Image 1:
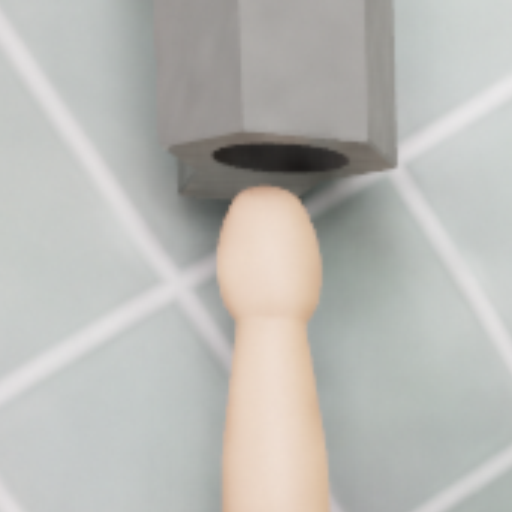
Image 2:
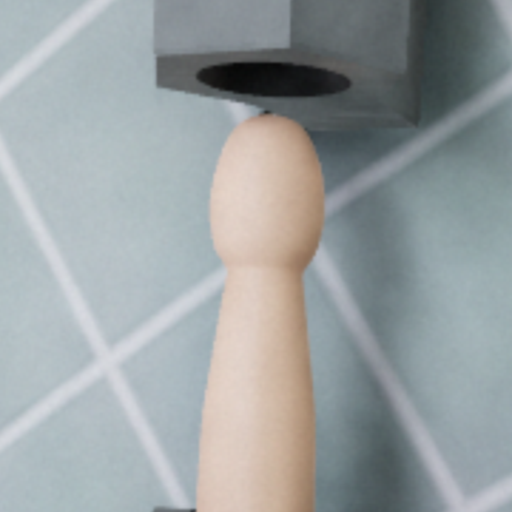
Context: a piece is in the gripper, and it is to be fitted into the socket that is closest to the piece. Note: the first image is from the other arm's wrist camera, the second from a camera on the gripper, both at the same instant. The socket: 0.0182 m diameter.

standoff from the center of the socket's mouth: 3.5 mm
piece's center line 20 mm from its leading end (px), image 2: (264, 286)
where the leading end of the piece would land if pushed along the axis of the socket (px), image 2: (272, 86)
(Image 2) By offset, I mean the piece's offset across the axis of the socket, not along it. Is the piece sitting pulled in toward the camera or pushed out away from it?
Pushed out away from the camera, 3.0 mm.
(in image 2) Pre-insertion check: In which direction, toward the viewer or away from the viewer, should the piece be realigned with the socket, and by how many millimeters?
Toward the viewer, 3.0 mm
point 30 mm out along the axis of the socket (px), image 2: (263, 339)
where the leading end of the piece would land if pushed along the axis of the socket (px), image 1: (266, 161)
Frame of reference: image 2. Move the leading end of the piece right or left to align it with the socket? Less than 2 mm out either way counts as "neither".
neither
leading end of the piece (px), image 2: (271, 116)
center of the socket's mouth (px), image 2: (273, 80)
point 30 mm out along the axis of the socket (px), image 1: (288, 383)
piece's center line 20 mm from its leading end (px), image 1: (271, 337)
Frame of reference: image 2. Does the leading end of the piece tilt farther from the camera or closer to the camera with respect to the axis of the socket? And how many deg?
0°
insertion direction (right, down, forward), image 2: [0.04, -0.99, -0.13]
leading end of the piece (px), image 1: (267, 187)
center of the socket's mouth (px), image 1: (281, 158)
